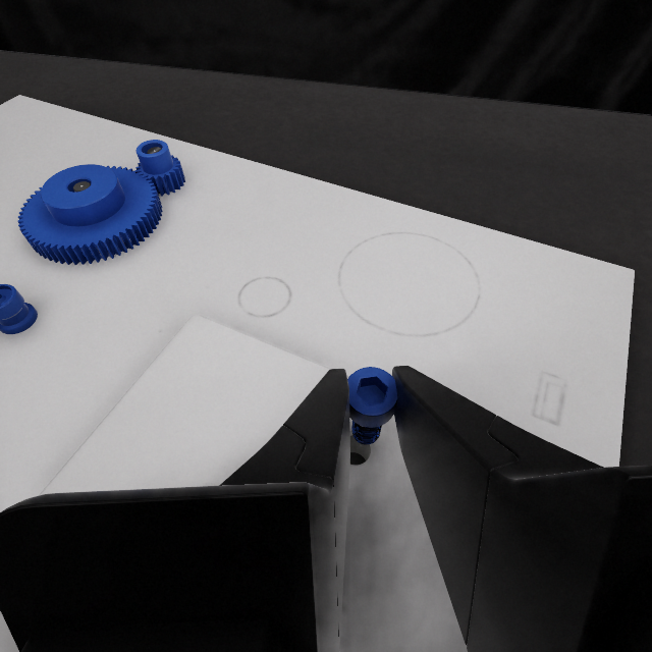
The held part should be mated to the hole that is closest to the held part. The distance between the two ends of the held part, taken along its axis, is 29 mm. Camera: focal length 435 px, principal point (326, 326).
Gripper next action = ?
Swing the held part's top 4.3 degrees to the far side, pivoting on its bottom. Shift the held part 2 mm left and 4 mm to the near side. Then slide it straight in.

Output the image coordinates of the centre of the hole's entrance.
(355, 449)

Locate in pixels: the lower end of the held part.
(365, 430)

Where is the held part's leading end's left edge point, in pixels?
(351, 428)

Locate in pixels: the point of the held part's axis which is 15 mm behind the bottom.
(368, 411)

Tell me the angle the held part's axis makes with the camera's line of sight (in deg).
19.8

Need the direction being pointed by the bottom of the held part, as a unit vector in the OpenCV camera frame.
[0.03, 0.55, 0.84]

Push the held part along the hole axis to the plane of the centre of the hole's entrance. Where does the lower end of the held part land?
(364, 438)

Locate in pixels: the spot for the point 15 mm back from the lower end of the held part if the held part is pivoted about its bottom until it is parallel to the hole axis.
(369, 407)
